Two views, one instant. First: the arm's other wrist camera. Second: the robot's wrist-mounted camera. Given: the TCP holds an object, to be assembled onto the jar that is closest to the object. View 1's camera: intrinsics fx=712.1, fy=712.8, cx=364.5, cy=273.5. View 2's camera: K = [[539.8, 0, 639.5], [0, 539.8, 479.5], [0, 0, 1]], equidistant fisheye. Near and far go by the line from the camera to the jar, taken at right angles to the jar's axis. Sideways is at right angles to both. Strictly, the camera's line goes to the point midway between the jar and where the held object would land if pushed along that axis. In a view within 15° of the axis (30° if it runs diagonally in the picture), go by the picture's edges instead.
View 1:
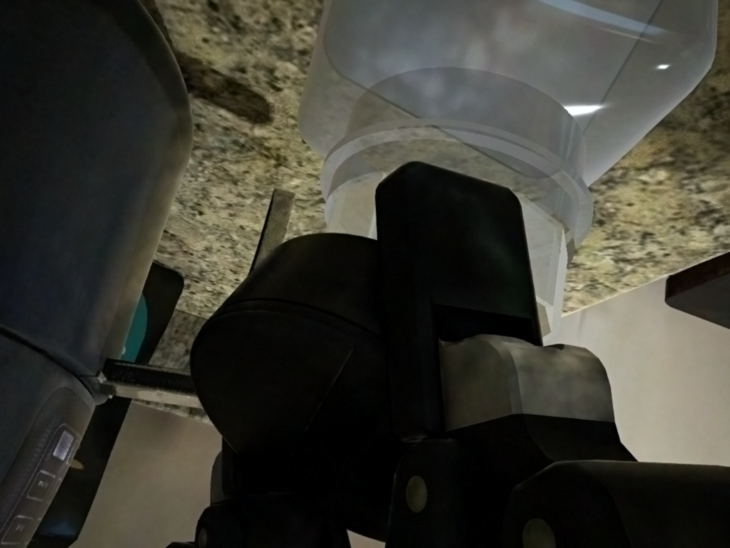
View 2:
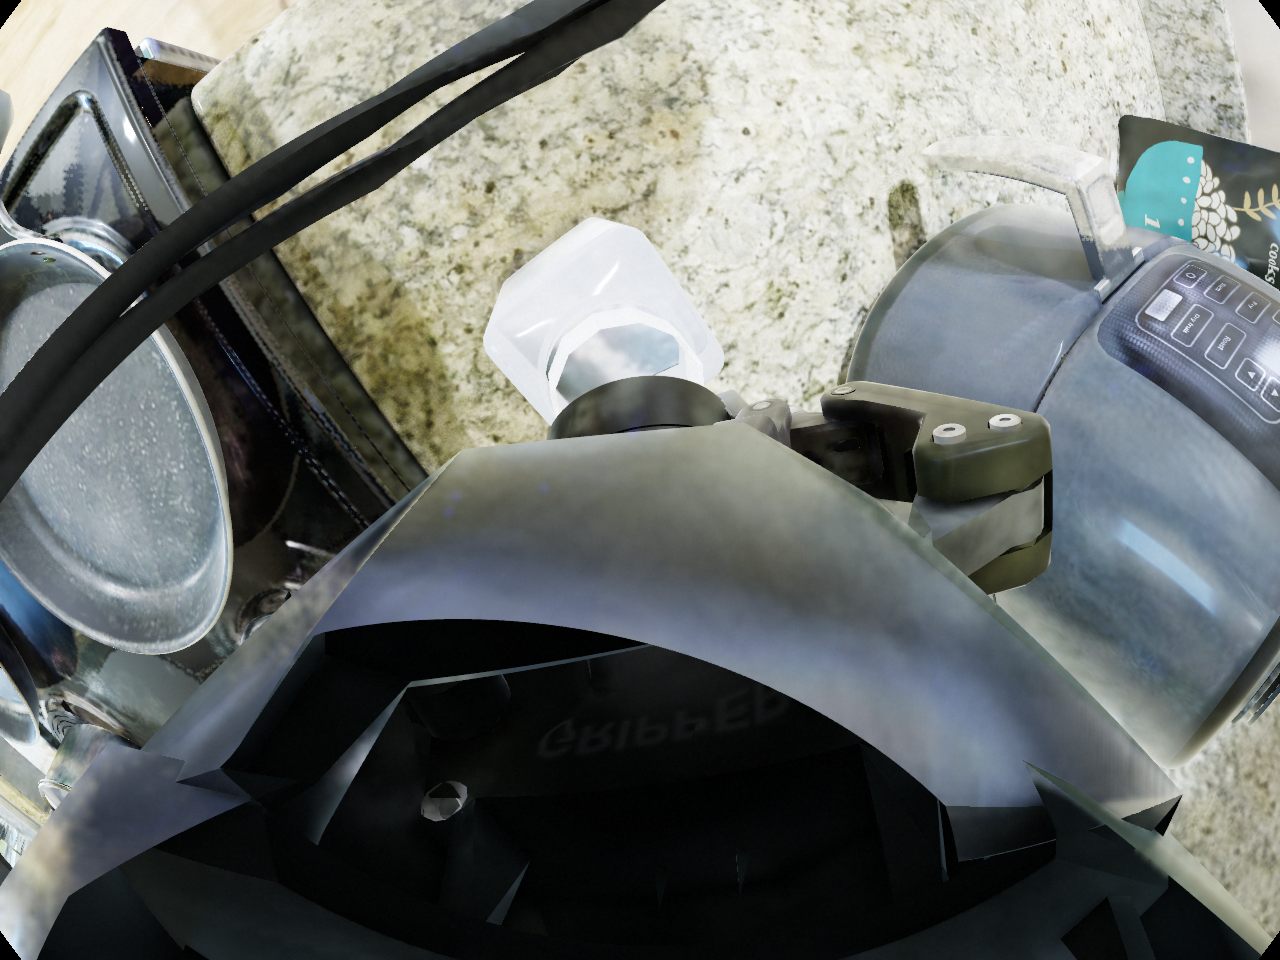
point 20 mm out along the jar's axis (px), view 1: [412, 413]
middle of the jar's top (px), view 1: [432, 310]
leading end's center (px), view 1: [384, 354]
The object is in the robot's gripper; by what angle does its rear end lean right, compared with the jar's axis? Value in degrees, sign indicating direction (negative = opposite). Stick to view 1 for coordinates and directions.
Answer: -16
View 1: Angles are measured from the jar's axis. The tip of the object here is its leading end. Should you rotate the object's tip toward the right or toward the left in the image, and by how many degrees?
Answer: Toward the left, 16°
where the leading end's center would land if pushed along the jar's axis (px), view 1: [398, 290]
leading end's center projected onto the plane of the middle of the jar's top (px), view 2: [632, 424]
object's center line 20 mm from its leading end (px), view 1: [328, 443]
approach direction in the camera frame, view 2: [-0.18, -0.49, 0.85]
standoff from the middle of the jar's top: 1.2 cm
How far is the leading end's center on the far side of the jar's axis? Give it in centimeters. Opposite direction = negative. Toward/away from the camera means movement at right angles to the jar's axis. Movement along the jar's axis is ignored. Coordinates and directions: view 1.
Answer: -0.6
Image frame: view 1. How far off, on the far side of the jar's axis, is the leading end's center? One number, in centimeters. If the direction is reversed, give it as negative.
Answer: -0.6
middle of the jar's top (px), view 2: [629, 395]
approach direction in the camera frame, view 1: [0.22, -0.90, 0.39]
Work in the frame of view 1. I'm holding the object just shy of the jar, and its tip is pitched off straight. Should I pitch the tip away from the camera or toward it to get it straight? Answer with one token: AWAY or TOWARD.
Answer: TOWARD
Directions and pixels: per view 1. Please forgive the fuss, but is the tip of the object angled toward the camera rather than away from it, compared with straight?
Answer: No
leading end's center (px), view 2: [639, 441]
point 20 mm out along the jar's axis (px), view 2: [642, 421]
